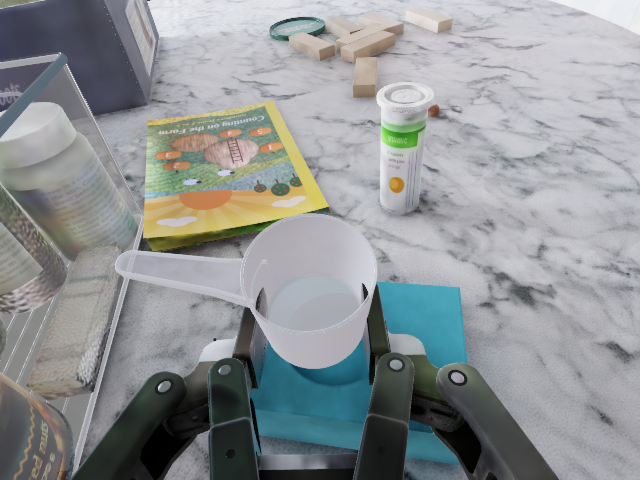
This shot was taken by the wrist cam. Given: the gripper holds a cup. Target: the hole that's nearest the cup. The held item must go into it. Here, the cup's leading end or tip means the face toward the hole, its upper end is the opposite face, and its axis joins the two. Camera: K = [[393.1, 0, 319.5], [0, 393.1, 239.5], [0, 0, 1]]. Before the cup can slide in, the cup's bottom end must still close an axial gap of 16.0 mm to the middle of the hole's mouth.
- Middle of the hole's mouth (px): (335, 335)

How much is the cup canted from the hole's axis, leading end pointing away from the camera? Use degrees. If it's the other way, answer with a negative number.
13.3
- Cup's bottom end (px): (315, 318)
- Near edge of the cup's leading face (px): (321, 369)
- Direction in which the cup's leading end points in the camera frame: [0.04, 0.53, 0.85]

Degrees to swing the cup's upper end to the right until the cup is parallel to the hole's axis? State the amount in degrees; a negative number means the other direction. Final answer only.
-1.3
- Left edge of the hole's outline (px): (283, 343)
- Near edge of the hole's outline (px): (343, 385)
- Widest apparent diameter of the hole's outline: 105 px
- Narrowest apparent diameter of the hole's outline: 92 px
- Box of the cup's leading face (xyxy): [265, 273, 365, 369]
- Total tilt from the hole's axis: 13.4 degrees
